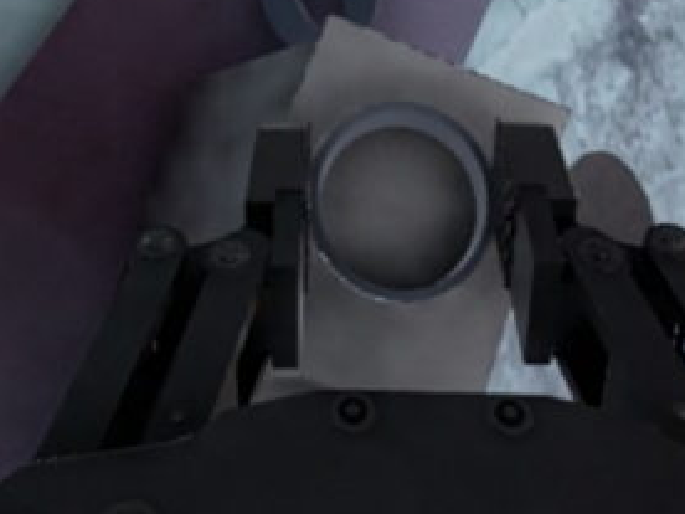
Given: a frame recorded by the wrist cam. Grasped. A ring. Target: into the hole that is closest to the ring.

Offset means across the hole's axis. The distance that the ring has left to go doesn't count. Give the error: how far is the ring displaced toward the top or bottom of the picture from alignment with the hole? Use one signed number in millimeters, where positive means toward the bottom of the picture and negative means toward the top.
+2.9 mm
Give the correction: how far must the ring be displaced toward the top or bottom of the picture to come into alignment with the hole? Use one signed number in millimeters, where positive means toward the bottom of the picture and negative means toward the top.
-2.9 mm
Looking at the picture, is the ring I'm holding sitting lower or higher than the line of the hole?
lower
